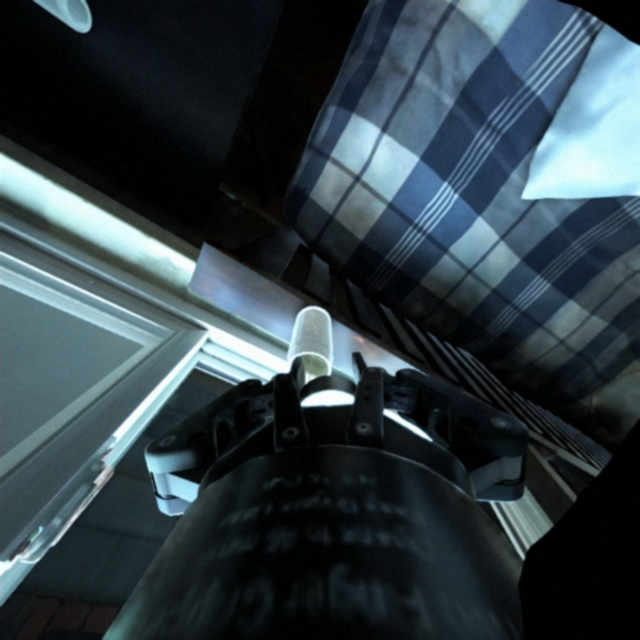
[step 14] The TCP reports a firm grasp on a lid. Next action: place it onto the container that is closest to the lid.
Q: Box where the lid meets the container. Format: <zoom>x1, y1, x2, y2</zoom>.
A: <zoom>270, 300, 430, 460</zoom>
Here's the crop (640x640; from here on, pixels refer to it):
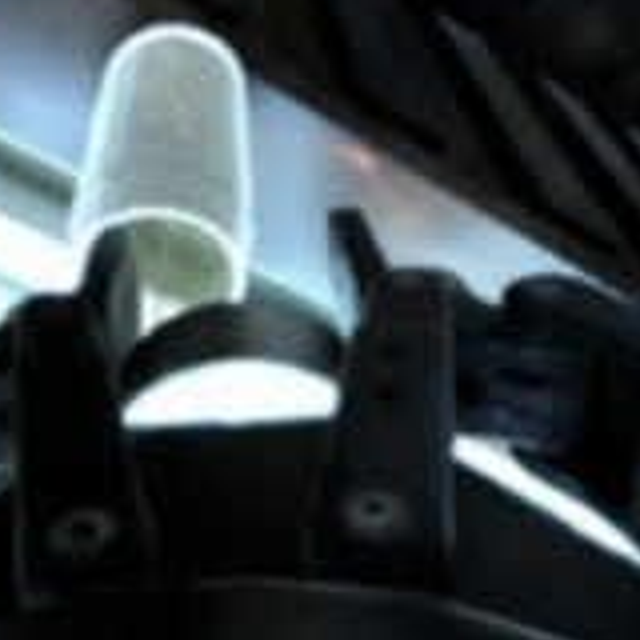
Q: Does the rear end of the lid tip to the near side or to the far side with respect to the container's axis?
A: Near side
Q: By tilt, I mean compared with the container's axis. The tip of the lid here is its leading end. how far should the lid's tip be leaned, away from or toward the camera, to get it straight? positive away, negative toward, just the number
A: -3°
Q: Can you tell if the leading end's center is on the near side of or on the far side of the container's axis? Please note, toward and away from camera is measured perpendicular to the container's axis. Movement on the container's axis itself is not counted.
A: Near side
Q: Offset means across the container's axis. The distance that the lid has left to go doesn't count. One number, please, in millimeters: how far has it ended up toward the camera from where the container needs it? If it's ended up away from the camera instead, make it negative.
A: +5.2 mm
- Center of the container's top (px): (157, 277)
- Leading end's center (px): (240, 395)
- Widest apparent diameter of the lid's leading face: 250 px
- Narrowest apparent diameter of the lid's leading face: 181 px
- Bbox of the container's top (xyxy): [69, 208, 244, 340]
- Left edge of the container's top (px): (68, 275)
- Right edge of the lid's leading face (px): (365, 399)
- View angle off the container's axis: 43°
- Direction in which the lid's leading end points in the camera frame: [0.01, -0.44, 0.90]
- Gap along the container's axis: 34.9 mm
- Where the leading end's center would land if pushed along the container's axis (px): (235, 261)
